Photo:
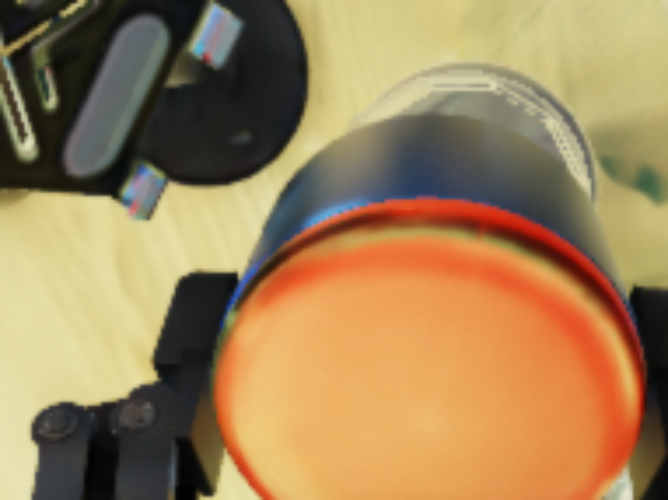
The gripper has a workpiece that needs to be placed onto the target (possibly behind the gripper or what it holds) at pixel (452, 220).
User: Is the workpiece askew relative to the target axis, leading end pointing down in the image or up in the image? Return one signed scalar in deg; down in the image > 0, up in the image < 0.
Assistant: -15
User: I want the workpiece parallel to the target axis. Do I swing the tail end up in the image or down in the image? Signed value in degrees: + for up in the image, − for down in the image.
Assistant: +15
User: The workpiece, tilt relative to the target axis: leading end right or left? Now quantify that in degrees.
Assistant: 5° left
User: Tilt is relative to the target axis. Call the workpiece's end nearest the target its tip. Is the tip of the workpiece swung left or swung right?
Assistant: It's swung left.
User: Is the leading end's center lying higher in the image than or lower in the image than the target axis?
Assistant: lower
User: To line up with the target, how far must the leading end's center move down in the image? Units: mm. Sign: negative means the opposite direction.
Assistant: -9.1
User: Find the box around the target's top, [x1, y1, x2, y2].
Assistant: [318, 76, 590, 350]
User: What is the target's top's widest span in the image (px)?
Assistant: 277
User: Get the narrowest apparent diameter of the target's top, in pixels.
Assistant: 268
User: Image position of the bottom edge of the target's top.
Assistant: (453, 352)
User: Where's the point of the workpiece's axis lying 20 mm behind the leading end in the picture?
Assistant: (432, 341)
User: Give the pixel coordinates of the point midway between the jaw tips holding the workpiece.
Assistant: (434, 304)
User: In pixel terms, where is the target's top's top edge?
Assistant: (452, 74)
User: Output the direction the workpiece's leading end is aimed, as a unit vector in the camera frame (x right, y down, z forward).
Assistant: [-0.01, -0.51, 0.86]
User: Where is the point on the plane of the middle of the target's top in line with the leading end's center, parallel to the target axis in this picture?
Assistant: (445, 263)
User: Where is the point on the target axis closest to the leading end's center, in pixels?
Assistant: (442, 235)
